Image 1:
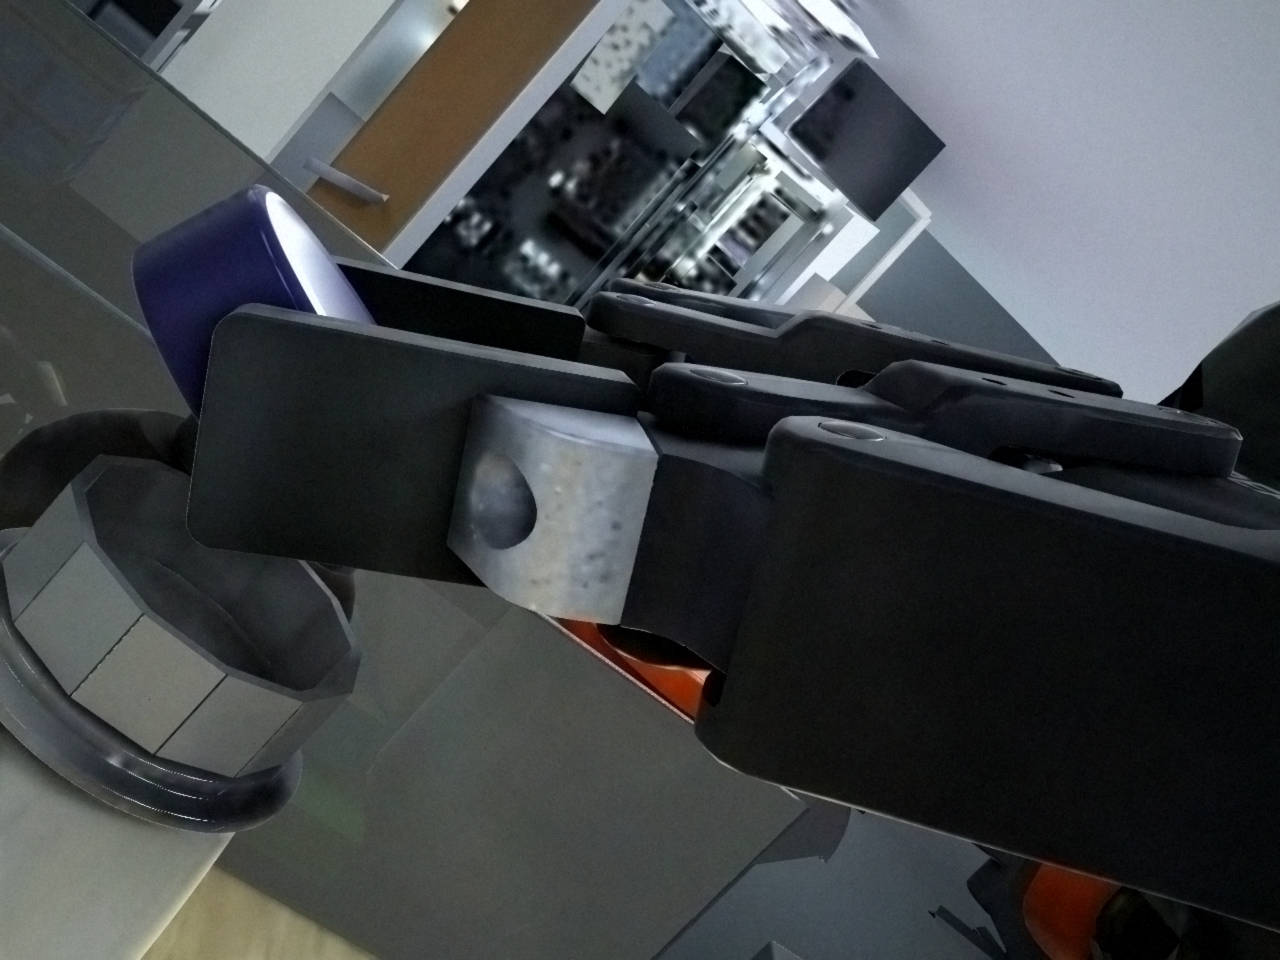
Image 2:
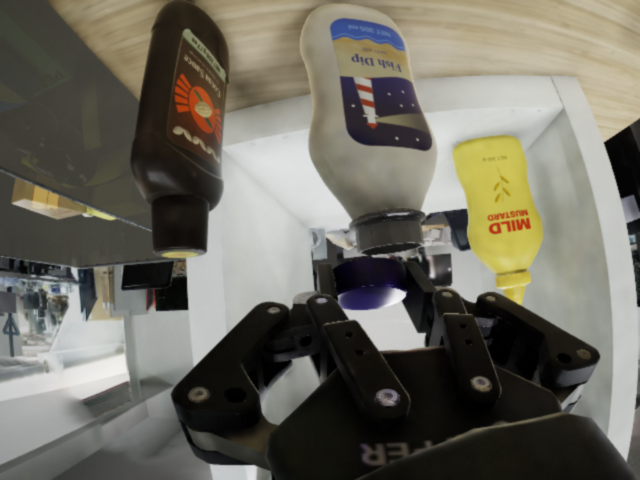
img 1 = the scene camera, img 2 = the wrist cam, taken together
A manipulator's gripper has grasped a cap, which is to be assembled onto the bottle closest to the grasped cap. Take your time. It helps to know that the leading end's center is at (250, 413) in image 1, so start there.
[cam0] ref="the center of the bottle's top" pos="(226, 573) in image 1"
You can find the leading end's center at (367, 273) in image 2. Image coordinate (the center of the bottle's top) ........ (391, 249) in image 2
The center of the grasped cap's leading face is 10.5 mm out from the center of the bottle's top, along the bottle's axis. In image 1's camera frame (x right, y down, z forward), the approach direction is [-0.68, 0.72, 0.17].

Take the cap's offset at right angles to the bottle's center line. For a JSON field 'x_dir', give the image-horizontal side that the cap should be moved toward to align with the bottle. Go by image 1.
right
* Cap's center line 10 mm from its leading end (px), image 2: (368, 291)
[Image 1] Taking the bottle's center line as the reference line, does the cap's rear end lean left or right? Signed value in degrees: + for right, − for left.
18
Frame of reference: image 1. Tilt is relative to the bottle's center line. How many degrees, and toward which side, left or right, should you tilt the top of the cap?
18 degrees, left
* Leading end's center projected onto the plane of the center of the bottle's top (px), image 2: (364, 254)
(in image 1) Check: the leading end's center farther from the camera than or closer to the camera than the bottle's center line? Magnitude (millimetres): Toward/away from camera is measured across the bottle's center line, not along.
11.8 mm farther
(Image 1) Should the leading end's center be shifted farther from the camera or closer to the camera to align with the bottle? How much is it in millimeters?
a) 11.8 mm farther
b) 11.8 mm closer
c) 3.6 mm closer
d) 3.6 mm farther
b
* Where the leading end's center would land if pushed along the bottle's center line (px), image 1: (189, 484)
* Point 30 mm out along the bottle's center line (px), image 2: (397, 308)
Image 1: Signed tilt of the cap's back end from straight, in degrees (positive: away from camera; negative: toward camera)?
+6°
